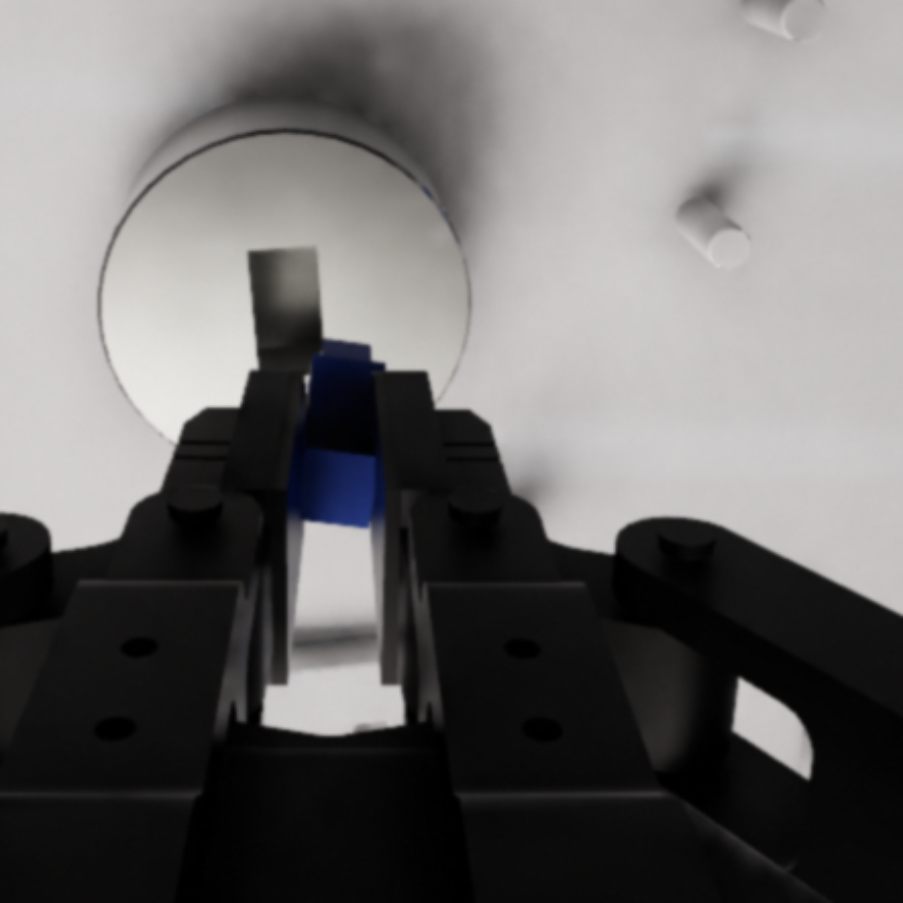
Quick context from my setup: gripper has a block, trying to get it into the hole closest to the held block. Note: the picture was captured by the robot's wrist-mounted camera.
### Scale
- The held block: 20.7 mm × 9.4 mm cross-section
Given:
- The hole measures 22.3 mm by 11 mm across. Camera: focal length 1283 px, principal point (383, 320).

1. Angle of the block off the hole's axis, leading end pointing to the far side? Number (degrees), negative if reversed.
2
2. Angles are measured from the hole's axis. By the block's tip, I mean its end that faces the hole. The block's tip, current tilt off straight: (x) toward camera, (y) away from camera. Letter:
y
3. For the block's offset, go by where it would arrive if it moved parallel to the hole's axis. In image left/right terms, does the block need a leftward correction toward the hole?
Yes
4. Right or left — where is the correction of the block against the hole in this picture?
Left
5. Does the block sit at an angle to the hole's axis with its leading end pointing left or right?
right
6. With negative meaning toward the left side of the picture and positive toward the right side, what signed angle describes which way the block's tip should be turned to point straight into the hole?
-3°
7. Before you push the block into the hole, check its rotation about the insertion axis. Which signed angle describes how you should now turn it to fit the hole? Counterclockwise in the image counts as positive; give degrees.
+12°
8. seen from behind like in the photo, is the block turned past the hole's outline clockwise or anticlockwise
clockwise
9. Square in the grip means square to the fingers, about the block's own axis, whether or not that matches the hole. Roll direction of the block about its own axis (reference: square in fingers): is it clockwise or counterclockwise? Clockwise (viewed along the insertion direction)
clockwise
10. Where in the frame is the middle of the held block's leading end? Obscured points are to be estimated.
(337, 402)
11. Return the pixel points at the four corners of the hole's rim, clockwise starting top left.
(247, 251), (316, 245), (326, 373), (259, 379)
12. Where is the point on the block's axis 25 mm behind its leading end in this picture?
(337, 484)
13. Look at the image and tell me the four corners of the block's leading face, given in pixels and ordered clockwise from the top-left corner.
(323, 338), (370, 344), (350, 464), (304, 458)
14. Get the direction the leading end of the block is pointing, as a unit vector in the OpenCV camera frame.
[-0.04, -0.33, 0.94]
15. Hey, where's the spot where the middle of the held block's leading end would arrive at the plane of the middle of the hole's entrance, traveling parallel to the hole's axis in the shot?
(323, 312)
